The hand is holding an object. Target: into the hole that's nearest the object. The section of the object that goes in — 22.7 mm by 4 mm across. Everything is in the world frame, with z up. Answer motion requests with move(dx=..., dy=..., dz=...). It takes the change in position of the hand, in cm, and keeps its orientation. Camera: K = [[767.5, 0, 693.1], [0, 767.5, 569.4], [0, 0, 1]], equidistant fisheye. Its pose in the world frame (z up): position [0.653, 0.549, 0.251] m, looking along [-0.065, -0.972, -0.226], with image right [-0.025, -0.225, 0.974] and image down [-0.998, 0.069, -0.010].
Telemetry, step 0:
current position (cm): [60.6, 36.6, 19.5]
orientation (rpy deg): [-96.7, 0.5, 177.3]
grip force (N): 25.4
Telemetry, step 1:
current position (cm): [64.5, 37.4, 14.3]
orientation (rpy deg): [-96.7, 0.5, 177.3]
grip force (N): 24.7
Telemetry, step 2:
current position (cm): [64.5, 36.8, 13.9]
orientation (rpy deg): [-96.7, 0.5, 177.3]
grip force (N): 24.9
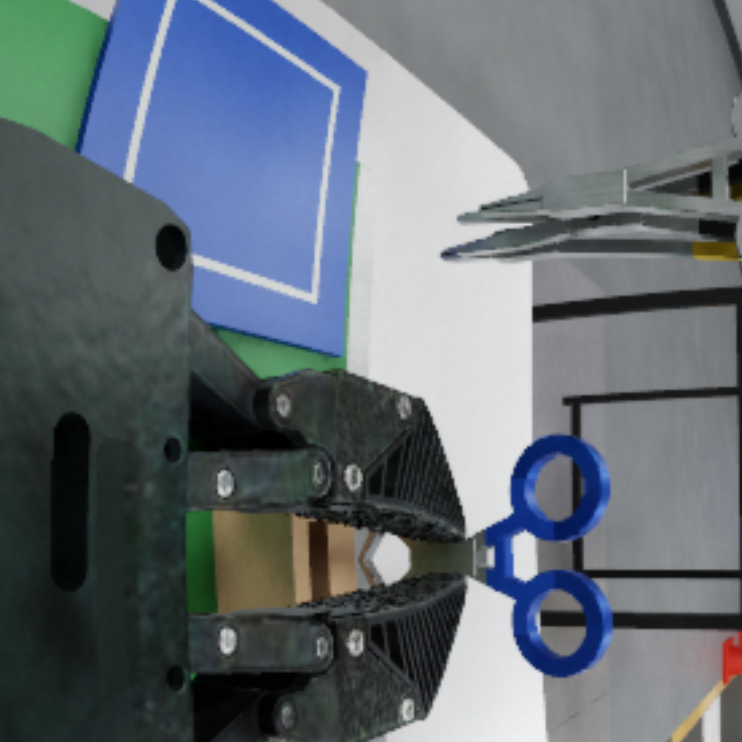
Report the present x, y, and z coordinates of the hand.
[64.5, 36.8, 13.9]

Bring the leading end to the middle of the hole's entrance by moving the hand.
move(dx=-0.2, dy=1.7, dz=-0.3)

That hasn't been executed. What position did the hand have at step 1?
[64.5, 37.4, 14.3]
